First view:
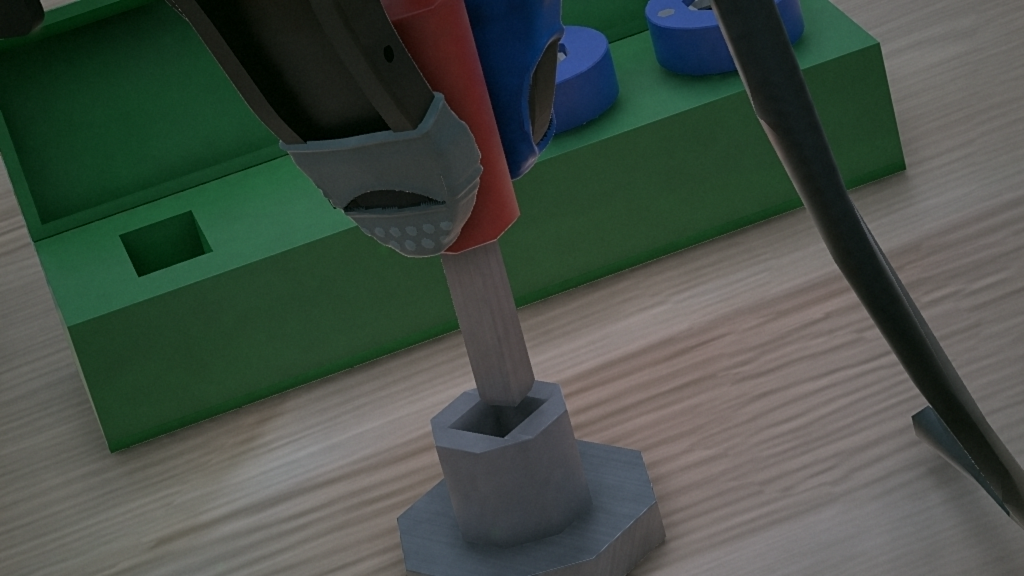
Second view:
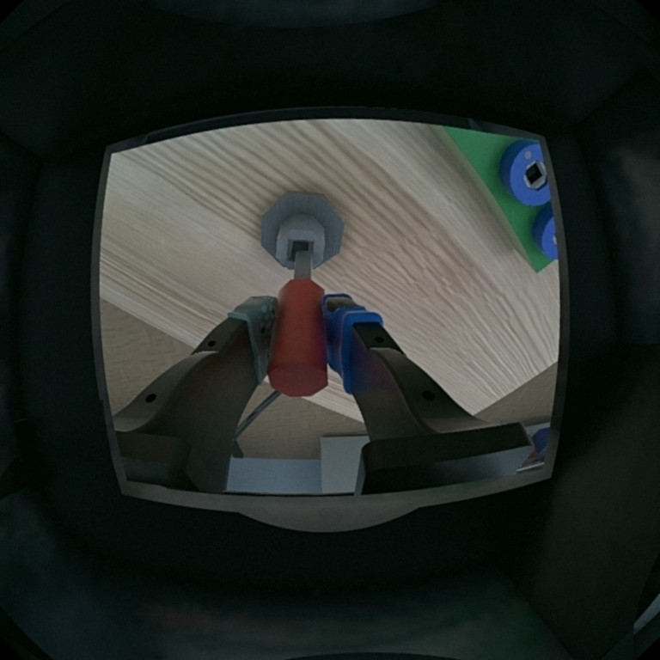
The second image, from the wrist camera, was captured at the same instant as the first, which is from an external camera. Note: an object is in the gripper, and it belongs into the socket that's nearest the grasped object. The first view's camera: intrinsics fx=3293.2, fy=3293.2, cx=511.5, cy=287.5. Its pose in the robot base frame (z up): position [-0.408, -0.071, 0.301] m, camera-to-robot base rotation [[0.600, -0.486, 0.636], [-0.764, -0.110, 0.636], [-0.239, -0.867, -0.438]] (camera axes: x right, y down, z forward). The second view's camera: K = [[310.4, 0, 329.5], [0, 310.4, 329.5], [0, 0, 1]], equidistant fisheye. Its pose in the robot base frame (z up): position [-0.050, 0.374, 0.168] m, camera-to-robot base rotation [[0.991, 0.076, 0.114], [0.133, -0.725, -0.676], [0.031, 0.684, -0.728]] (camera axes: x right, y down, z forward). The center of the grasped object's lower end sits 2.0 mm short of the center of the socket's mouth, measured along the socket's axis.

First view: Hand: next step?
Turn the object 8.9° clockwise, as seen from its back end. Move the object 2.8 mm to the left and 0.7 mm nearer to the camera. Then slide it straight in.

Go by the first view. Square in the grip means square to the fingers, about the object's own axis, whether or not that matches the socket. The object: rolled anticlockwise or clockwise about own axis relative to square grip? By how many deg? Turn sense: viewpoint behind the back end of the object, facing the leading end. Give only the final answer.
1.1° anticlockwise
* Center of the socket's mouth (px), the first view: (497, 413)
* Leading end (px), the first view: (510, 397)
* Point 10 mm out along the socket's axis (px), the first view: (484, 365)
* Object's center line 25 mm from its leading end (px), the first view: (476, 274)
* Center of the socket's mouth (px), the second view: (299, 251)
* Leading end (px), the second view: (304, 256)
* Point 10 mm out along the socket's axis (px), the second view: (298, 261)
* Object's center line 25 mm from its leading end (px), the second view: (302, 284)
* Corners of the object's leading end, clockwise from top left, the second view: (296, 250), (311, 249), (312, 261), (298, 262)
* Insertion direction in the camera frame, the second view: [-0.03, -0.68, 0.73]
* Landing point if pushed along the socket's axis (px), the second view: (304, 254)
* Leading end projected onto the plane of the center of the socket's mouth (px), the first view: (512, 407)
